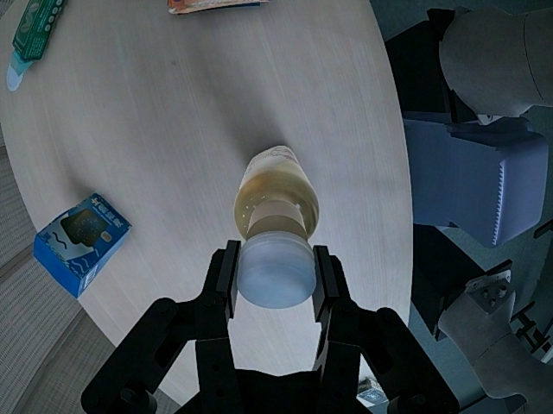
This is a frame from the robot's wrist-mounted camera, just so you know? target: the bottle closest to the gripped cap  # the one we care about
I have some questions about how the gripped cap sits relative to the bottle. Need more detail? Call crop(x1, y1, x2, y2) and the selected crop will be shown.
crop(200, 170, 340, 310)
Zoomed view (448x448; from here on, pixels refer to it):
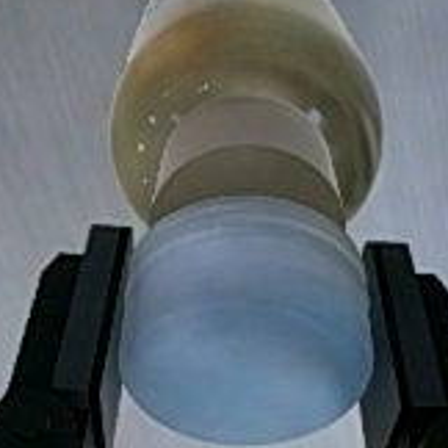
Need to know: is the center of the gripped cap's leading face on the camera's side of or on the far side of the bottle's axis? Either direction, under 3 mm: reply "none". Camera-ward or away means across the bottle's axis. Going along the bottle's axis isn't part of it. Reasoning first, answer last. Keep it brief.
Leading end at (245, 287), bottle at (246, 235)
Gap along the axis ≈ 8.1 mm
Pushed straight on, it lands at (245, 262)
Its miss has a component of 26.8 px away from the camera
Scale that way ≈ 4.78 px/mm
Offset = 26.8 / 4.78 = 5.6 mm
Answer: far side
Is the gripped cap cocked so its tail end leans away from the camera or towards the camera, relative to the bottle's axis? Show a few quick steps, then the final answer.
If it were straight, the gripped cap would be seen about 34° from end-on
It's seen about 46° from end-on
Its tail end leans 46 - 34 = 12° away from the camera, so its leading end points towards the camera
Answer: away
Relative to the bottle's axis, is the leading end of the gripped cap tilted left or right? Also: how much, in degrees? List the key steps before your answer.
Leading end at (245, 287)
20 mm back along its center line: (246, 379)
If it were straight, that would be at (246, 360)
The difference has a component of 0.2 px left
At about 6.62 px/mm, that's 0.2 / 6.62 = 0.0 mm
Its tail end leans asin(0.0 / 20) = 0° that way
Answer: 0 deg
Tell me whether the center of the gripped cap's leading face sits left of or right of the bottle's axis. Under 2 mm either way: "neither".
neither
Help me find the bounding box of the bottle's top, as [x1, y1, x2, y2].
[147, 143, 346, 316]
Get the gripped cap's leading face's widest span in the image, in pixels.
240
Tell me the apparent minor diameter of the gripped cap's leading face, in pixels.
167
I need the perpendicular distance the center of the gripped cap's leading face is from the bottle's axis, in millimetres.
5.6
